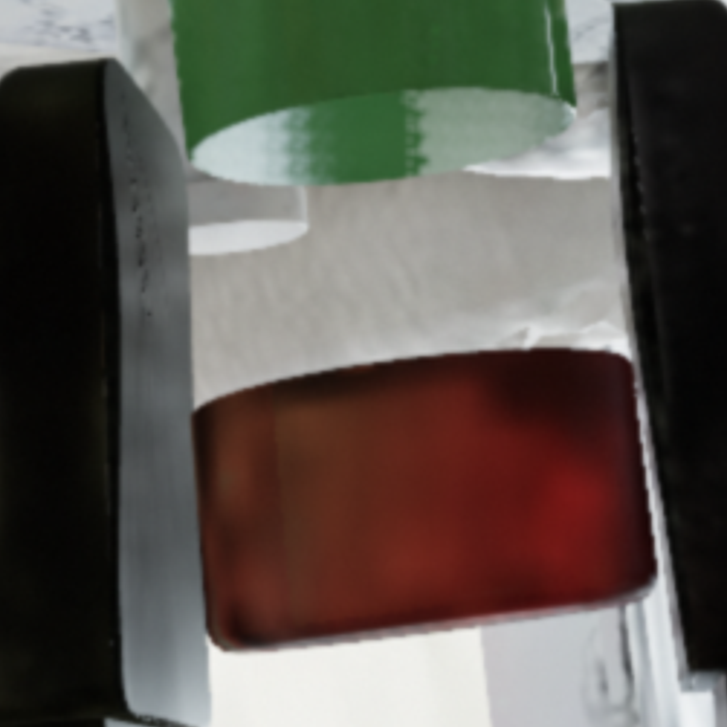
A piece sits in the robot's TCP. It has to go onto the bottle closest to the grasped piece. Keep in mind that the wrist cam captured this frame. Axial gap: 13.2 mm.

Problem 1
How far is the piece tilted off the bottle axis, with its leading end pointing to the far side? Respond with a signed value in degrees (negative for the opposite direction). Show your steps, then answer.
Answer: If it were straight, the piece would be seen about 84° from end-on
It's seen about 82° from end-on
Its tail end leans 84 - 82 = 2° to the near side, so its leading end points to the far side
So: 2
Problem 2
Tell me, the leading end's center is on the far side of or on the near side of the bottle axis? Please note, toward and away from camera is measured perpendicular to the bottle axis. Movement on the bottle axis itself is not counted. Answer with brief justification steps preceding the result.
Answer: Leading end at [412, 390], bottle at [384, 141]
Gap along the axis ≈ 13.2 mm
Pushed straight on, it lands at [385, 157]
Its miss has a component of 16.3 px to the far side
Scale that way ≈ 4.05 px/mm
Offset = 16.3 / 4.05 = 4.0 mm
So: Far side
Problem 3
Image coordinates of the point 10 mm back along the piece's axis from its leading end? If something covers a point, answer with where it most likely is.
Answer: [434, 572]
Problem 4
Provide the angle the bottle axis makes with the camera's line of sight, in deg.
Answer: 77 deg
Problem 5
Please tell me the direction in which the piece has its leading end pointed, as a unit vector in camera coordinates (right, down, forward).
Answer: [-0.12, -0.97, 0.21]
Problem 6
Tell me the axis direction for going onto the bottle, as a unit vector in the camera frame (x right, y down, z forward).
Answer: [-0.12, -0.98, 0.18]
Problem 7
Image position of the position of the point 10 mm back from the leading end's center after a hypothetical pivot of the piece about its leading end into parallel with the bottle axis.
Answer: [432, 573]
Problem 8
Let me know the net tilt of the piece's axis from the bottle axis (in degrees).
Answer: 2 deg
